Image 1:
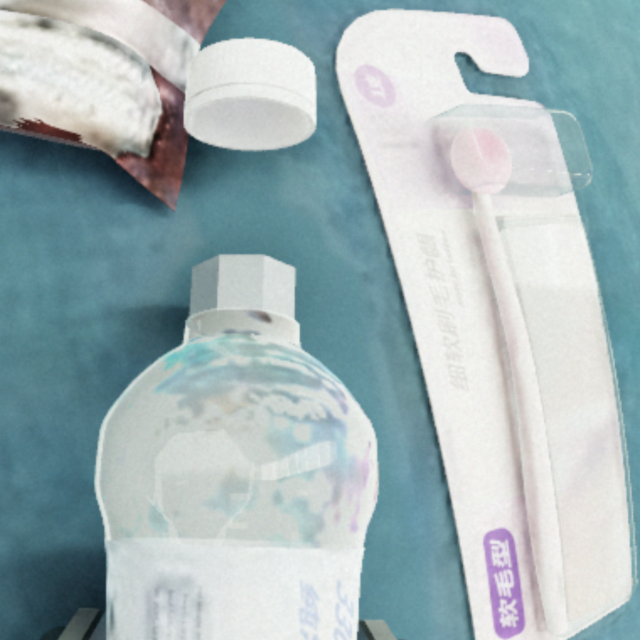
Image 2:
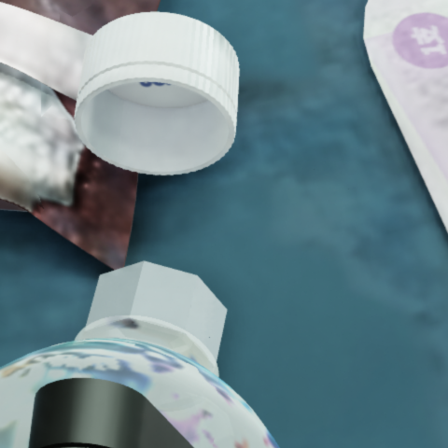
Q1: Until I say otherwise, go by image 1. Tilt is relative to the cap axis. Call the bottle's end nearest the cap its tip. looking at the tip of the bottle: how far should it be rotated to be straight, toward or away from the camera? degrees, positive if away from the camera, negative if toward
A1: -10°
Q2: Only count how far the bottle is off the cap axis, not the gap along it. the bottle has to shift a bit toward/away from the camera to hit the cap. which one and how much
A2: toward, 7.1 mm
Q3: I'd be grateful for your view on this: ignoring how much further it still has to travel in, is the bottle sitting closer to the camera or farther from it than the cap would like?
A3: farther
